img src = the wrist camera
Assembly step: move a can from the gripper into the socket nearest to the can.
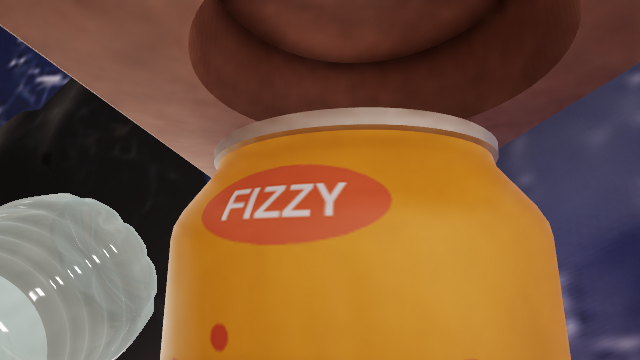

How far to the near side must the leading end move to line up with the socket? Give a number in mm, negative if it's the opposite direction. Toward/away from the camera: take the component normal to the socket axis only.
6
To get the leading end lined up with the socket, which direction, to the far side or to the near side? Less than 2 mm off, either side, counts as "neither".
Near side
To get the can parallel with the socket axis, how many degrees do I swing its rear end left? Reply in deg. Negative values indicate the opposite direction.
-0.1
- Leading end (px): [351, 160]
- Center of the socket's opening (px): [369, 79]
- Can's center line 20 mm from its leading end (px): [353, 260]
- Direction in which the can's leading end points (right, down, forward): [0.00, -0.98, 0.21]
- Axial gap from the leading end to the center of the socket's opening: 15 mm
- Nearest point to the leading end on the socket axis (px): [372, 151]
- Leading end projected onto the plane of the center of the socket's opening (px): [349, 94]
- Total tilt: 0.3 degrees
